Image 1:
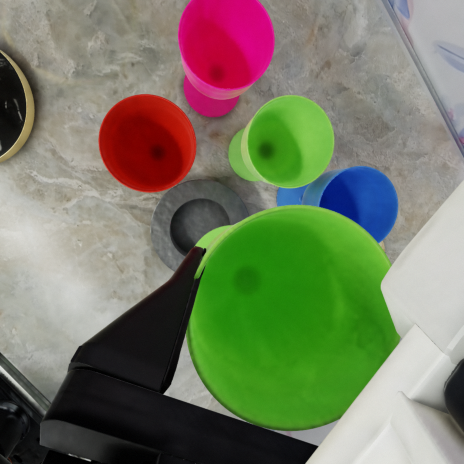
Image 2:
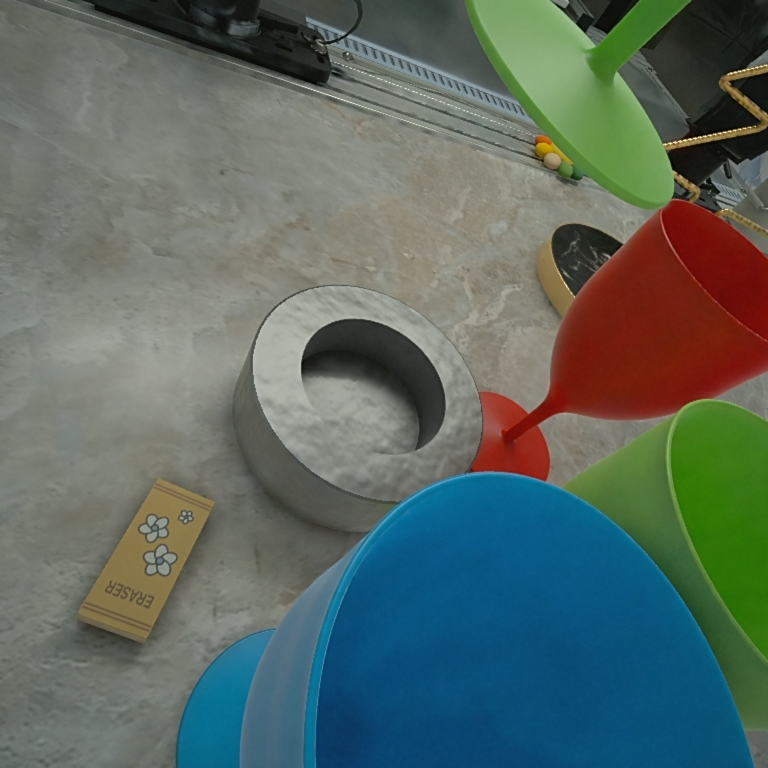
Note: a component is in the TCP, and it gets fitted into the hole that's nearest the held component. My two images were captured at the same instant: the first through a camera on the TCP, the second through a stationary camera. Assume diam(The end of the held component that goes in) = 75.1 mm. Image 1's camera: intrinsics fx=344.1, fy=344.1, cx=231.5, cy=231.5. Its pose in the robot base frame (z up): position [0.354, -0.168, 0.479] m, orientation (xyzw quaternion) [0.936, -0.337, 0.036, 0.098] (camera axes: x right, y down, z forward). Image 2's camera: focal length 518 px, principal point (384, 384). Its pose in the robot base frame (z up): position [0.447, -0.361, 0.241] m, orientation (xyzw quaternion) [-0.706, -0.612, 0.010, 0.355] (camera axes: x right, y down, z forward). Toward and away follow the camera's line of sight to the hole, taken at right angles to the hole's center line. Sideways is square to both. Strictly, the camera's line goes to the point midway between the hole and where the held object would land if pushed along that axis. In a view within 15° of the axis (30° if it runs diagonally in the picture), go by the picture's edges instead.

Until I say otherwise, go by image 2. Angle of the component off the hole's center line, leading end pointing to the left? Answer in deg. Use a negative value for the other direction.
+9

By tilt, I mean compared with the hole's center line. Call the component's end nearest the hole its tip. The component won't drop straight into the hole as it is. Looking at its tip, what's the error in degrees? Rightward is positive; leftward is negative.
-9°

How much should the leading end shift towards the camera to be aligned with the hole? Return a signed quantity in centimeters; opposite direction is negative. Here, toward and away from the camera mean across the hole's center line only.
-1.93

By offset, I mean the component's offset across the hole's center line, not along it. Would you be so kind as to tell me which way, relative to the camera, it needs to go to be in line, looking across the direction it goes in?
Away from the camera
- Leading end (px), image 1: (232, 269)
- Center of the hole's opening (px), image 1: (201, 230)
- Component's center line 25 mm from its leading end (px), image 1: (237, 273)
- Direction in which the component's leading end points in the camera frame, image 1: [-0.14, 0.00, 0.99]
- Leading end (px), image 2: (575, 90)
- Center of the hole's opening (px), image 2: (377, 382)
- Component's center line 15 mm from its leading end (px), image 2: (626, 38)
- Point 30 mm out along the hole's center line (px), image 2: (403, 349)
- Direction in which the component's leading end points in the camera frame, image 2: [-0.55, 0.41, 0.73]
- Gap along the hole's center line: 15.92 cm
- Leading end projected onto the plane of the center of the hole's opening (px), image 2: (347, 396)
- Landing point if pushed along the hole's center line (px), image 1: (215, 236)
